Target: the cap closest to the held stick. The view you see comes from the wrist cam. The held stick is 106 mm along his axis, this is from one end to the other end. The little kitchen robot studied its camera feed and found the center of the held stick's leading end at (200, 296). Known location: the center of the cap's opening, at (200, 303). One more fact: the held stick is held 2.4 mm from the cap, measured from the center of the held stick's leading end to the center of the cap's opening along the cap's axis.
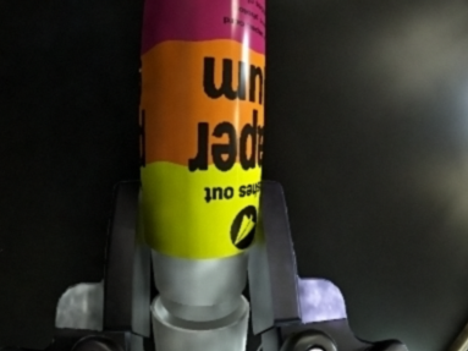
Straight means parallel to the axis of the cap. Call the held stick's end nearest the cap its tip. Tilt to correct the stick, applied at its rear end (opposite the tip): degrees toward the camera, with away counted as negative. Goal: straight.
-6°

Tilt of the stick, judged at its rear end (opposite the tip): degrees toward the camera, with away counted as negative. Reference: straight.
6°

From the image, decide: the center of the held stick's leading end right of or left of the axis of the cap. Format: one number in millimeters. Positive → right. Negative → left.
0

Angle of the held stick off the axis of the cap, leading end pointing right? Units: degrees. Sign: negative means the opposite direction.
0

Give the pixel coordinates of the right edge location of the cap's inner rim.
(245, 303)

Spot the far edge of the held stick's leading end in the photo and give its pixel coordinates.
(200, 276)

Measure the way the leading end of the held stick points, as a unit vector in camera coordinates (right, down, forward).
[-0.02, 0.93, 0.37]

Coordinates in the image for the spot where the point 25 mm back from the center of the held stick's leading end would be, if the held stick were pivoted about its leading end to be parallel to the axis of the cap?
(201, 215)

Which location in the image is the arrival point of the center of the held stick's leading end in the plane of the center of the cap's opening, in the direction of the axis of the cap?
(200, 303)
